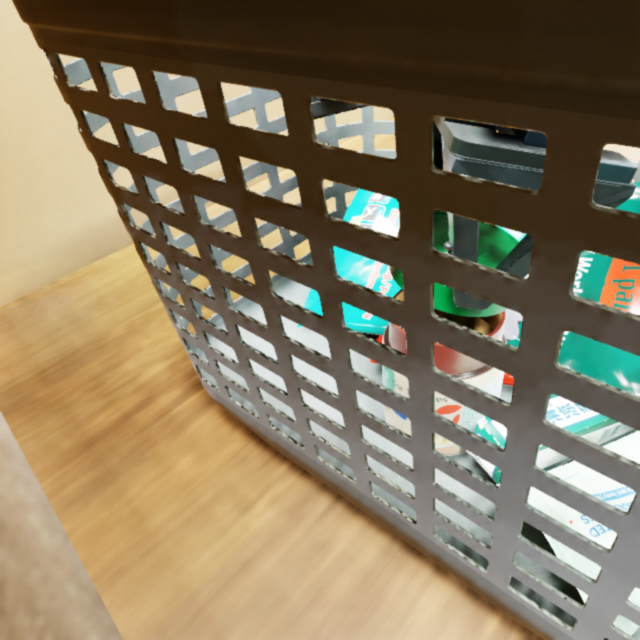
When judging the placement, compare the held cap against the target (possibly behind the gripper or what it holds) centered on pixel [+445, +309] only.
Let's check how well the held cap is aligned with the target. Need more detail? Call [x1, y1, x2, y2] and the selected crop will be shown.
[340, 180, 560, 400]
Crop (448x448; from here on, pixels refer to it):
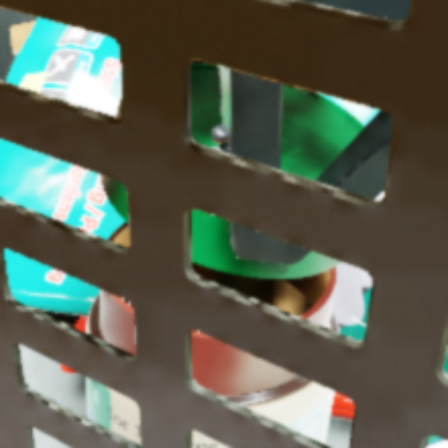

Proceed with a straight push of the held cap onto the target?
No. Swing the held cap's top 13° to the left, pivoting on its lower end. Shift the held cap 1.8 mm to the left and 13.8 mm nearer to the camera. Then push it straight on.
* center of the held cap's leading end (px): (227, 196)
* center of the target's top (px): (215, 263)
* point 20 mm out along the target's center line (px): (220, 197)
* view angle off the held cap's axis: 59°
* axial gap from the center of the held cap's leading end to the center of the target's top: 11.6 mm
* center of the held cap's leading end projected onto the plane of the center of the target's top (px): (224, 232)
